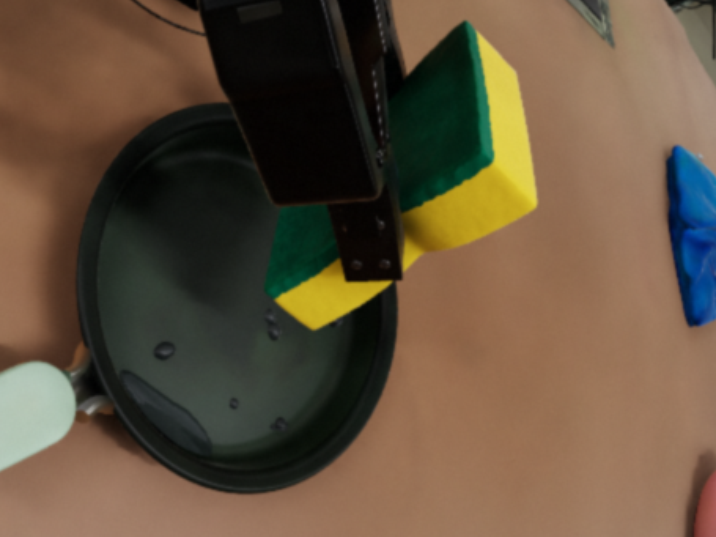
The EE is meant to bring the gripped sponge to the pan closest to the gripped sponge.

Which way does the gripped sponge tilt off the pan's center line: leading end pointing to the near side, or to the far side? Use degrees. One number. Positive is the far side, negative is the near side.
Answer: -8
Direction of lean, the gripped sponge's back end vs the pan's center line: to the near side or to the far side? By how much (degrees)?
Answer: 8 degrees to the far side
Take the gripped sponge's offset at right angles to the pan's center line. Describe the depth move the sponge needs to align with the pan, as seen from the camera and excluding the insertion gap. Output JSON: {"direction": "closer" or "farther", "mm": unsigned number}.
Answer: {"direction": "closer", "mm": 12}
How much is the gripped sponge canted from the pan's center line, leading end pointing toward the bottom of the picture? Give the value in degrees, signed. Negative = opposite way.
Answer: +9
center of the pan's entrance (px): (263, 290)
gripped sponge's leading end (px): (301, 238)
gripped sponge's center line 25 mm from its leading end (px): (344, 210)
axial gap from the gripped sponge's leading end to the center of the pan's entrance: 19 mm
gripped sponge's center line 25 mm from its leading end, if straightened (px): (342, 221)
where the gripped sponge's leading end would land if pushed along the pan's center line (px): (273, 249)
